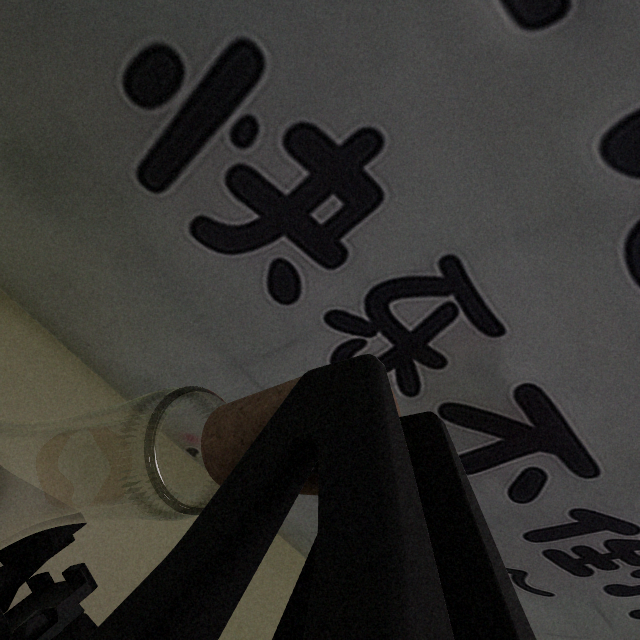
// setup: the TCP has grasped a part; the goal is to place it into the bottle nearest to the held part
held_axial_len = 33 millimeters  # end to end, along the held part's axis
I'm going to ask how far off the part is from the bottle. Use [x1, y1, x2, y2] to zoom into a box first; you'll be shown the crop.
[60, 360, 260, 560]
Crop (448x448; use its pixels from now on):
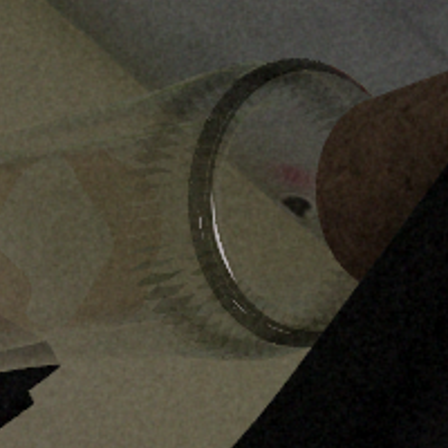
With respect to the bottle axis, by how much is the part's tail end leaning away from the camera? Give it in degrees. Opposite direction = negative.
0
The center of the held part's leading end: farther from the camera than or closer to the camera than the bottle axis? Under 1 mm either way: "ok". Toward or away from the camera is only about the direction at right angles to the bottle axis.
closer
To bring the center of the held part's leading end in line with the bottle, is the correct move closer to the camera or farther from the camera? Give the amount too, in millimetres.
4 mm farther
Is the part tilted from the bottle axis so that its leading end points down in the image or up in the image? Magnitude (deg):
0°
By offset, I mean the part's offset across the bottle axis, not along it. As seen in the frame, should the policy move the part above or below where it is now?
Above
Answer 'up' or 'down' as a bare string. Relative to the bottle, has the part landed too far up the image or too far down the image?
down
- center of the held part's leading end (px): [383, 193]
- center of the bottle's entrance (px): [318, 196]
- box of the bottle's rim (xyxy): [224, 85, 399, 312]
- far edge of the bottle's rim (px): [399, 183]
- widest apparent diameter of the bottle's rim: 228 px
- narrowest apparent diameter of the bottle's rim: 175 px
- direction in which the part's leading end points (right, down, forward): [-0.78, 0.24, 0.58]
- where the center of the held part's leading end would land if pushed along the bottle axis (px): [288, 208]
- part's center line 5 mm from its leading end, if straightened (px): [423, 187]
